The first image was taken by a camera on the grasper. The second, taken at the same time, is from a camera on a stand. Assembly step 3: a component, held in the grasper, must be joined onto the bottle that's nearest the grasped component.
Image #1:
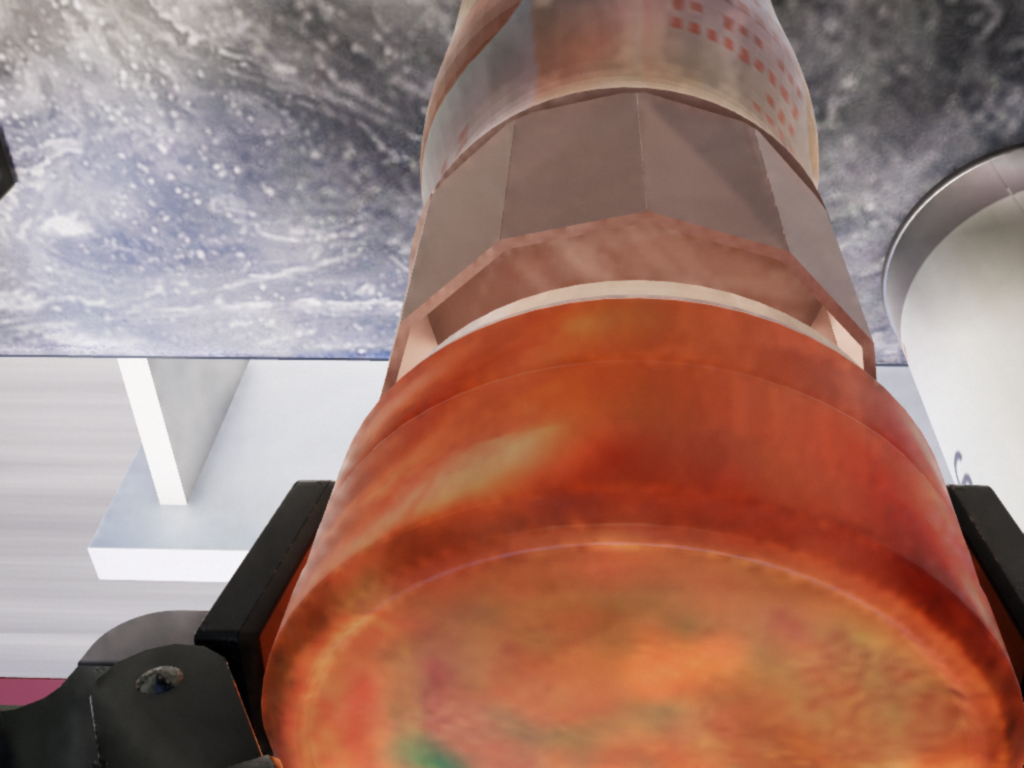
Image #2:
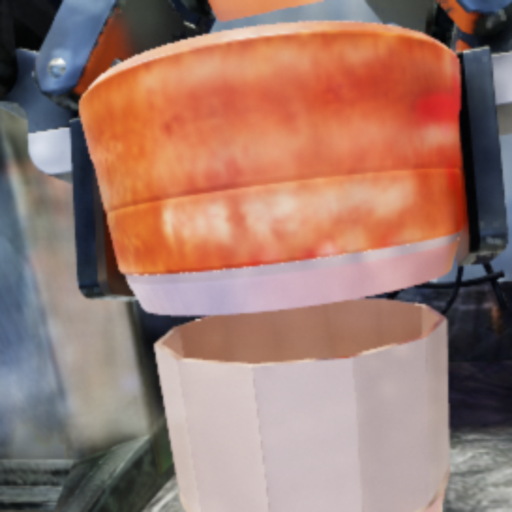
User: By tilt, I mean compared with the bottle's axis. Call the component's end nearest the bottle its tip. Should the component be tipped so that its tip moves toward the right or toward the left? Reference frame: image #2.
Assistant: Its tip should move toward the left.
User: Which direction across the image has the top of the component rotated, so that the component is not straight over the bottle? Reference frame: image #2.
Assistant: Left
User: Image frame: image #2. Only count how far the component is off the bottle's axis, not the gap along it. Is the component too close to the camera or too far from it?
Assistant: Too close
